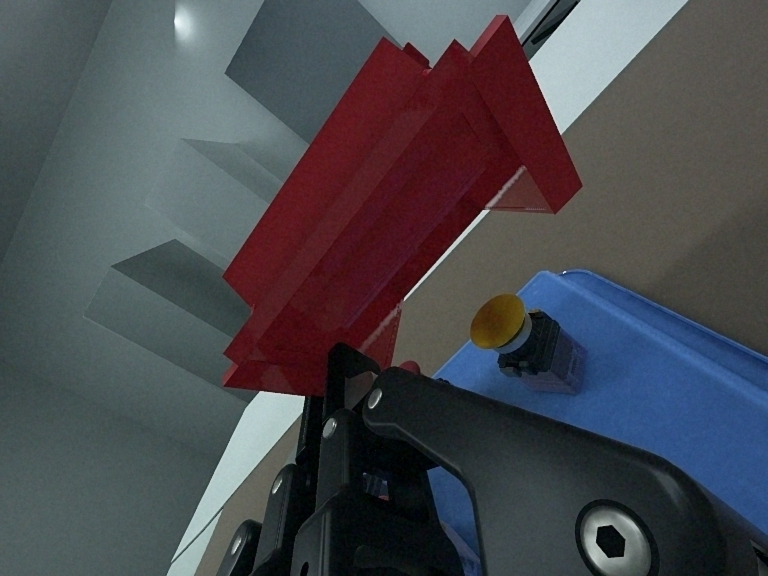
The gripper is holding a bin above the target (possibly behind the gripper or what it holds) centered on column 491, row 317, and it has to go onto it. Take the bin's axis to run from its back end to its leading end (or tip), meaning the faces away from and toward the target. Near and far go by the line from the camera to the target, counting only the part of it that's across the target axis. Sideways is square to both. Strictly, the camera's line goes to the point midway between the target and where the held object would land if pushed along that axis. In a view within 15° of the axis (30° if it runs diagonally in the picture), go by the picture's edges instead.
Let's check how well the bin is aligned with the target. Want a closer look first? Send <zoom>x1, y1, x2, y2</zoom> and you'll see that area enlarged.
<zoom>290, 140, 680, 530</zoom>
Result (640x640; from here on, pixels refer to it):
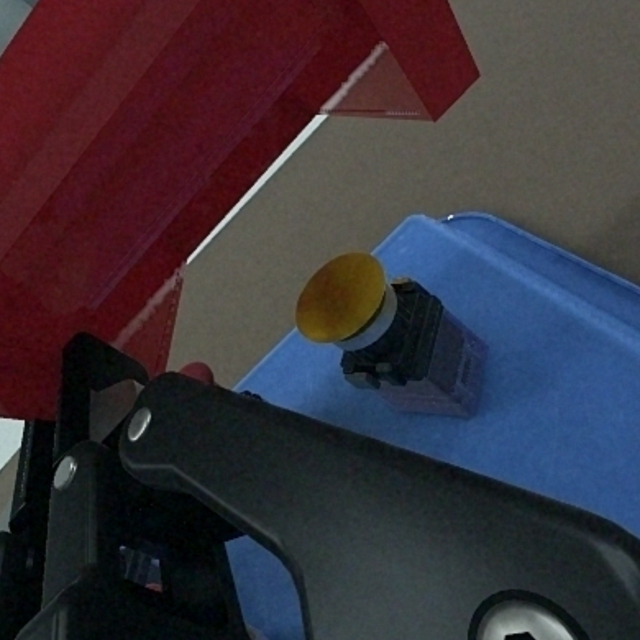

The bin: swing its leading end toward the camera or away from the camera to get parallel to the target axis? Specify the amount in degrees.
12° away

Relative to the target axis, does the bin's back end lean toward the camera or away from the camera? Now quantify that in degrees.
12° away

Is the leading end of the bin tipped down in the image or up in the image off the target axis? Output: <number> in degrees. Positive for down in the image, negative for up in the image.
1

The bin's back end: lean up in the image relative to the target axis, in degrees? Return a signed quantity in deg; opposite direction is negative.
1

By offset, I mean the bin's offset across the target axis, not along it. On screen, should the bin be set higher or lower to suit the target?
lower

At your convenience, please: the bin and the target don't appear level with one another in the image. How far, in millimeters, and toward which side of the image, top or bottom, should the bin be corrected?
Toward the bottom, 4.9 mm

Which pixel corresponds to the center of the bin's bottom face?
(259, 215)

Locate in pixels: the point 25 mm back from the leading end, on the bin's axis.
(205, 169)

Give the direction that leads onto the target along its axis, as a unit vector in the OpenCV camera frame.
[0.77, 0.57, 0.28]

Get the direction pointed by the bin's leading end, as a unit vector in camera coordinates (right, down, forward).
[0.77, 0.64, 0.07]

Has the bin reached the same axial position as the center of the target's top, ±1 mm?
No

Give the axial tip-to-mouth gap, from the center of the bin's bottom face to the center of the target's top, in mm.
42.2

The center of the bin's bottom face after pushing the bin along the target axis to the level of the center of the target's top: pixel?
(339, 281)

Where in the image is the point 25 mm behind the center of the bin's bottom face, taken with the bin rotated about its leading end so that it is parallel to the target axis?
(207, 172)
